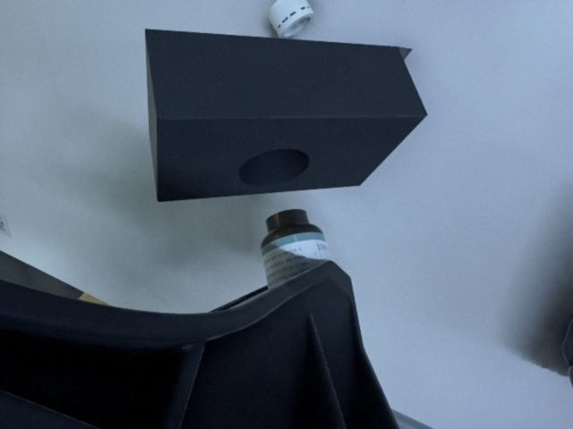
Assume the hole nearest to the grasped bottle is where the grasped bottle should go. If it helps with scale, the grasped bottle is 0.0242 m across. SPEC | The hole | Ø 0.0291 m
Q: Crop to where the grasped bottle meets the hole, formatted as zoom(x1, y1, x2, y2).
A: zoom(130, 70, 340, 280)
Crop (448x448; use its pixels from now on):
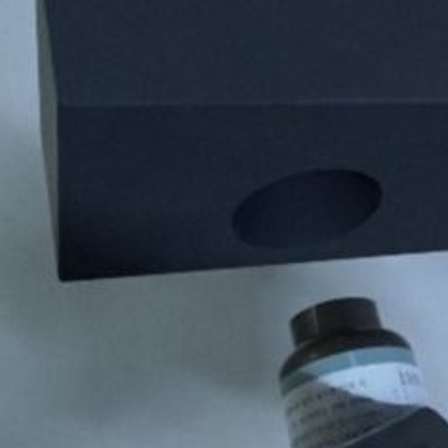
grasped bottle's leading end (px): (333, 316)
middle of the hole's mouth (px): (307, 212)
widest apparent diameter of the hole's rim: 155 px
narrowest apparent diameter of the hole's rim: 72 px
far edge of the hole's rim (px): (315, 244)
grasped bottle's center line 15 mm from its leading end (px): (352, 397)
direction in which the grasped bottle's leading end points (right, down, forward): [-0.22, -0.91, 0.36]
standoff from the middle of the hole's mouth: 22.3 mm
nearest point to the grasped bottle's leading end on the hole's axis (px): (334, 320)
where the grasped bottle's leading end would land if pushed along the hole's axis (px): (305, 207)
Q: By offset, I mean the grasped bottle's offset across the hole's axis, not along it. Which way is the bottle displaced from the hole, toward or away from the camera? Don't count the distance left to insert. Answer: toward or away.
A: toward
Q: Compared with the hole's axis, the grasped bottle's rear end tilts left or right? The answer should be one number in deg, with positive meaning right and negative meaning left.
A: 0
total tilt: 1°
